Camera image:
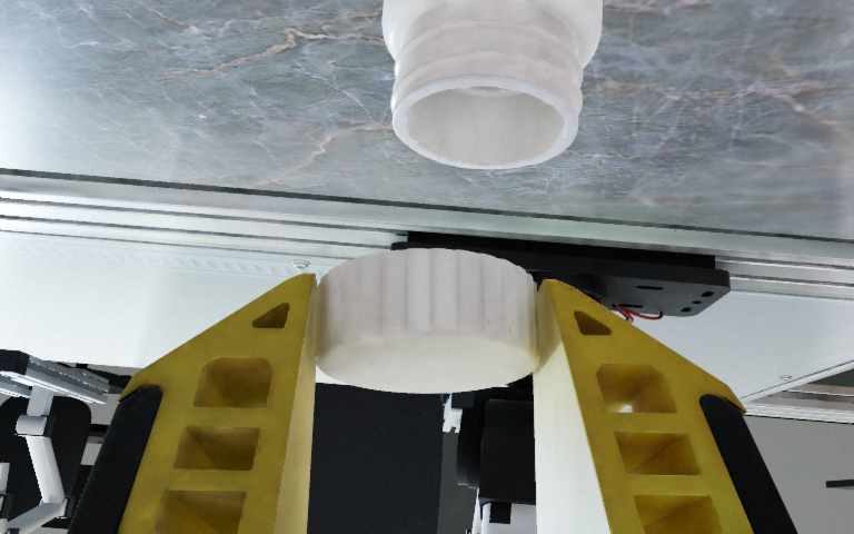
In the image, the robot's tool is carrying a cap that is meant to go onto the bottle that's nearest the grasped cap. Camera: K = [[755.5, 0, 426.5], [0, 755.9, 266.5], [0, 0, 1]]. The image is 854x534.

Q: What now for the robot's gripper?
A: Swing the cap's back end 5° to the left and 5° further from the camera, pivoting on its leading end. Move the cap 0.0087 m to the right and 0.0090 m nearer to the camera. Then guide it straight on.
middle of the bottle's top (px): x=484, y=130
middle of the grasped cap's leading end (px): x=427, y=292
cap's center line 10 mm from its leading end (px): x=427, y=343
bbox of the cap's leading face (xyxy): [318, 247, 536, 327]
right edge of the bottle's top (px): x=578, y=136
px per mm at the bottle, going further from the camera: 2.5
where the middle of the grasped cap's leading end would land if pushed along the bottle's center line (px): x=439, y=148
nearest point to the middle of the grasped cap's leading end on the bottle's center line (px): x=474, y=282
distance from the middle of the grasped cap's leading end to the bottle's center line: 0.0125 m
